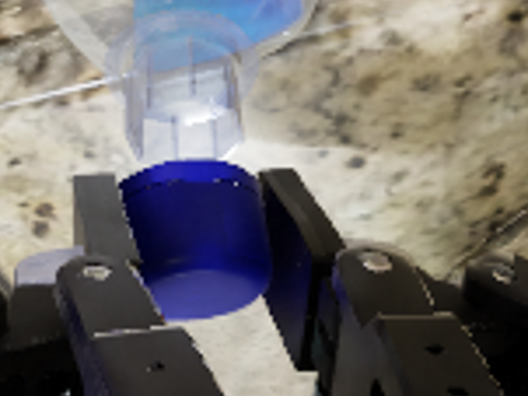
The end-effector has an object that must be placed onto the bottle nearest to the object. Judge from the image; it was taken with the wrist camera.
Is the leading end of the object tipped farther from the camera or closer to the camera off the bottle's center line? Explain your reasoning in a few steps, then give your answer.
Leading end at (184, 197)
20 mm back along its center line: (194, 295)
If it were straight, that would be at (187, 287)
The difference has a component of 9.6 px farther from the camera
At about 2.95 px/mm, that's 9.6 / 2.95 = 3.3 mm
Its tail end leans asin(3.3 / 20) = 9° that way, so its leading end points closer to the camera
Answer: Closer

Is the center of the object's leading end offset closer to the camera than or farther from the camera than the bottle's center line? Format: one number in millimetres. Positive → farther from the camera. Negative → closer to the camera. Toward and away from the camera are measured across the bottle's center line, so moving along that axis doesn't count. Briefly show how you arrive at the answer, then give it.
Leading end at (184, 197), bottle at (184, 137)
Gap along the axis ≈ 12.7 mm
Pushed straight on, it lands at (182, 147)
Its miss has a component of 9.5 px farther from the camera
Scale that way ≈ 3.34 px/mm
Offset = 9.5 / 3.34 = 2.8 mm
Answer: 2.8
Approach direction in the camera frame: [0.05, -0.76, 0.65]
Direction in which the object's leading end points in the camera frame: [-0.03, -0.85, 0.52]
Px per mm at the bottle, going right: 5.1
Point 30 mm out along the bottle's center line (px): (190, 265)
